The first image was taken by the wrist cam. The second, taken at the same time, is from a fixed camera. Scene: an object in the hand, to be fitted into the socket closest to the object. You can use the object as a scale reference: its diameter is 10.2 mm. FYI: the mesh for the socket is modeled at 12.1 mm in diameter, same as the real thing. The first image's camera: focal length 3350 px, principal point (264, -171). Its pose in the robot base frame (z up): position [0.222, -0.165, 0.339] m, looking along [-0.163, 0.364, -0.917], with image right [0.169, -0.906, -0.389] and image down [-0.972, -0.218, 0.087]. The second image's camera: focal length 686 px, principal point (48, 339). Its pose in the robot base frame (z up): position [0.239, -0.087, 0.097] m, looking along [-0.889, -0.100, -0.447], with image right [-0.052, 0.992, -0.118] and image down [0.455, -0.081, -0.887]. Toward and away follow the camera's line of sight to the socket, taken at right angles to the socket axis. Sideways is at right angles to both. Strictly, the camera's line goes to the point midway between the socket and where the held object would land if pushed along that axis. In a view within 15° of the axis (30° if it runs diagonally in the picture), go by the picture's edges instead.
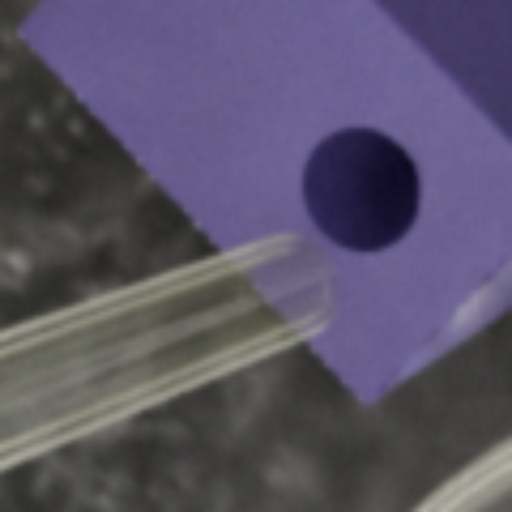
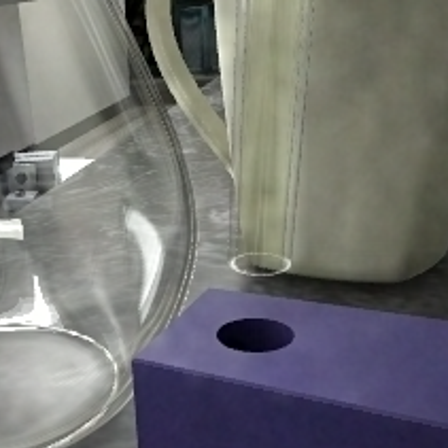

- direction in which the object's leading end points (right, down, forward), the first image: [0.40, -0.03, 0.92]
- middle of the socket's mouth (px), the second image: (254, 334)
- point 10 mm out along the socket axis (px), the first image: (322, 209)
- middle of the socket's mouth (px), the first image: (361, 189)
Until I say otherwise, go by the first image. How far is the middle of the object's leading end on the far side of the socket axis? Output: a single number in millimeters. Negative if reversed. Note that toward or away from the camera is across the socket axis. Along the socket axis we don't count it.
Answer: 7.3
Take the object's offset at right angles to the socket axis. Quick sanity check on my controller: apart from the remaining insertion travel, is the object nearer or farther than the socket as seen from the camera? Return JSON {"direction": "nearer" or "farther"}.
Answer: {"direction": "farther"}
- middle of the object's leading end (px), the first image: (289, 286)
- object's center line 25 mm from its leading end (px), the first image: (176, 331)
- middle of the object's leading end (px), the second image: (258, 263)
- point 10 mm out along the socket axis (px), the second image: (255, 277)
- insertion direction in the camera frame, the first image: [0.39, -0.09, 0.92]
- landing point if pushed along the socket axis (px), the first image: (324, 267)
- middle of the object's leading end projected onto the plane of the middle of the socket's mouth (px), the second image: (257, 311)
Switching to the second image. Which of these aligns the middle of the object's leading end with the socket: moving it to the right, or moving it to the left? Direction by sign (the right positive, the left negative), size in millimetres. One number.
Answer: -0.4
